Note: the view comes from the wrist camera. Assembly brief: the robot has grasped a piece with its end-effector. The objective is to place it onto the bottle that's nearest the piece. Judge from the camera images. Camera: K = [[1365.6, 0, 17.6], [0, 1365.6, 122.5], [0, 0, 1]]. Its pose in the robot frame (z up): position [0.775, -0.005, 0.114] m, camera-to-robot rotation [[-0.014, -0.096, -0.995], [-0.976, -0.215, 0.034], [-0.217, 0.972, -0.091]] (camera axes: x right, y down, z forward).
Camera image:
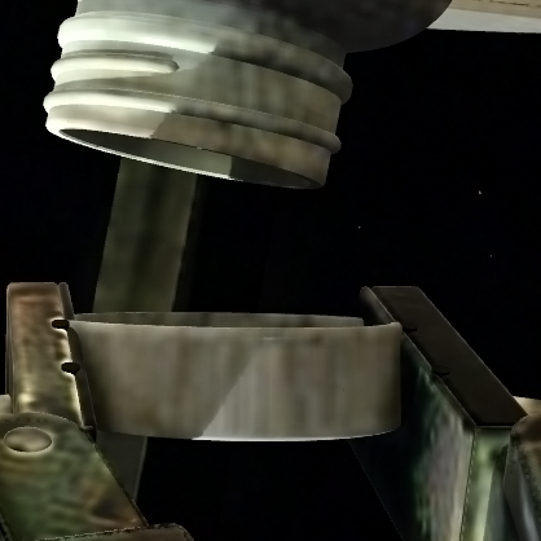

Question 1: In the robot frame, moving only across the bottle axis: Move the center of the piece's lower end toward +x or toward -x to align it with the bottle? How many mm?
7 mm -x

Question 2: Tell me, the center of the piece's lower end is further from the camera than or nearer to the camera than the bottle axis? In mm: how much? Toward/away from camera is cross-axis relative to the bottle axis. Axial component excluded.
6 mm nearer

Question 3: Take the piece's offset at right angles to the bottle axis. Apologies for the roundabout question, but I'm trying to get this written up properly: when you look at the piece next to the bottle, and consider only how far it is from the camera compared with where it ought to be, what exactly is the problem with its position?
It's too close to the camera

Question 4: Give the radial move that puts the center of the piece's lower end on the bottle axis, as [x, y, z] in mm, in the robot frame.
[-6.6, 8.0, 0.0]

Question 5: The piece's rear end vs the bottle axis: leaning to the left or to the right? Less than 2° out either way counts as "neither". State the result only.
Right

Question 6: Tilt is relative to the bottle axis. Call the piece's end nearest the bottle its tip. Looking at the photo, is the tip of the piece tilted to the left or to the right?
To the left.

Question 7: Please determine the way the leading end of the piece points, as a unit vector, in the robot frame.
[0.00, 0.21, -0.98]
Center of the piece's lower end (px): (224, 319)
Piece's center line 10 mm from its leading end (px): (225, 406)
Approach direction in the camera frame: [0.22, -0.97, 0.09]
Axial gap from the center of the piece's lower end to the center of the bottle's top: 18 mm
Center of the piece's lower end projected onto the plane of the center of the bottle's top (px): (255, 169)
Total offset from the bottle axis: 10 mm
